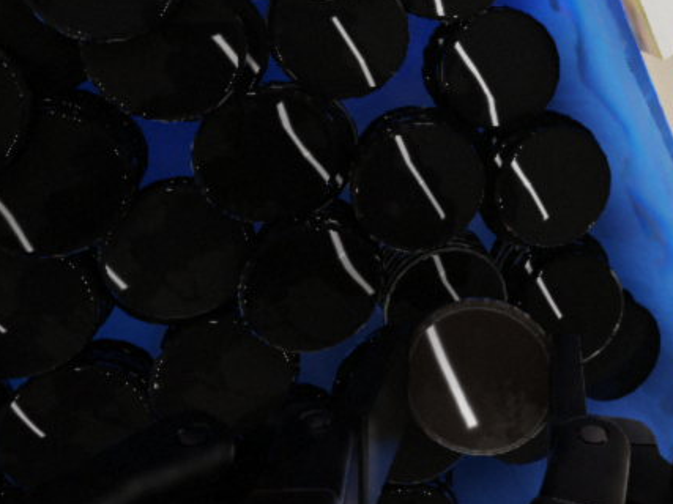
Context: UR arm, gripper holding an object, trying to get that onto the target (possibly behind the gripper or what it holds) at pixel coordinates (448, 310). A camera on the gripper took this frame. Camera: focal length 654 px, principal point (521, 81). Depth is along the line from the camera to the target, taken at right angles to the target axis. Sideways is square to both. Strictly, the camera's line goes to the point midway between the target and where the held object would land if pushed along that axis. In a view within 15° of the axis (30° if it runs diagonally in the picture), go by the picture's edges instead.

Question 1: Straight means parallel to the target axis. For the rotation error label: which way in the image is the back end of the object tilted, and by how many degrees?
Left, 18°
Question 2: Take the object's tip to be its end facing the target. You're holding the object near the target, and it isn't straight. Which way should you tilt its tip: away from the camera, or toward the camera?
toward
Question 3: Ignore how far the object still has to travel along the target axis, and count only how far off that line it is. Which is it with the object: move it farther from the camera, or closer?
Move it farther from the camera, 1.6 mm.
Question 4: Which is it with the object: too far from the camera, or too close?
Too close to the camera, 1.6 mm.
